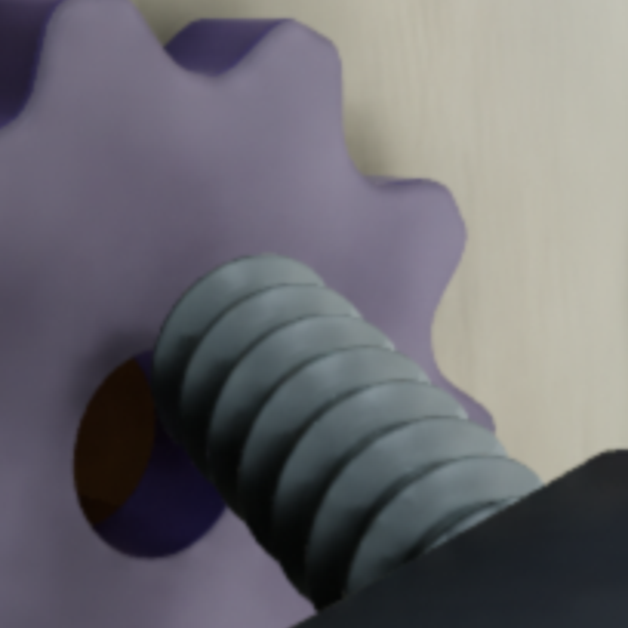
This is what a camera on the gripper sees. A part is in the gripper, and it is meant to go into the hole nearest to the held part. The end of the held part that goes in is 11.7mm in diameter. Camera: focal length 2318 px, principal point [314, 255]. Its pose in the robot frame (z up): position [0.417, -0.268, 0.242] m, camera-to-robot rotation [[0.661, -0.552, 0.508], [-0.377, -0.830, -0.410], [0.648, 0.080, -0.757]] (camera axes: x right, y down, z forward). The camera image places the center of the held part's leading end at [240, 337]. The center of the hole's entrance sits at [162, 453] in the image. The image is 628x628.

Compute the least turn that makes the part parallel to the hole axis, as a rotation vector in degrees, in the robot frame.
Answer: [-7, 21, 0]
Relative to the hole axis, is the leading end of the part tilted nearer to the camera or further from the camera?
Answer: Further
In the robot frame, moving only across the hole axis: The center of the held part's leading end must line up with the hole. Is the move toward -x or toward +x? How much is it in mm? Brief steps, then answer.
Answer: Move toward the bottom of the picture ≈ 7.1 mm, along [-0.71, -0.71, 0.00]
Move further from the camera ≈ 2.5 mm, along [0.71, -0.71, 0.00]
x: 7.1 × -0.71 + 2.5 × 0.71 = -3.3 mm
So: 3.3 mm -x
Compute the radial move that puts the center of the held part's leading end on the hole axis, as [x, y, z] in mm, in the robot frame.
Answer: [-3.3, -6.8, 0.0]
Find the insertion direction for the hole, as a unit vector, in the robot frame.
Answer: [0.00, 0.00, -1.00]
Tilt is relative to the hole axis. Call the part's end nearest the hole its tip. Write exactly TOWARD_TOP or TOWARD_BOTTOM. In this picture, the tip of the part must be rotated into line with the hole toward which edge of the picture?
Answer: TOWARD_BOTTOM
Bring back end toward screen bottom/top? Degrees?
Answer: Toward screen top, 20°
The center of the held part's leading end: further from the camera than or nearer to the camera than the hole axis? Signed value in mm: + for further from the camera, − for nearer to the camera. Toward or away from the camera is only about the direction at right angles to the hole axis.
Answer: -2.5
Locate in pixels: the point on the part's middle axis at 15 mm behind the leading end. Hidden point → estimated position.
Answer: [357, 460]
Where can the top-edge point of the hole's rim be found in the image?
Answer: [184, 349]
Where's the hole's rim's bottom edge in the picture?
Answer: [140, 558]
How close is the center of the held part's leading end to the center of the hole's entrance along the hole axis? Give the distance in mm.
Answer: 7.7 mm
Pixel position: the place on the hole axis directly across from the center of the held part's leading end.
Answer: [247, 474]
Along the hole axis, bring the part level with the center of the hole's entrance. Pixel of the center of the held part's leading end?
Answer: [154, 322]
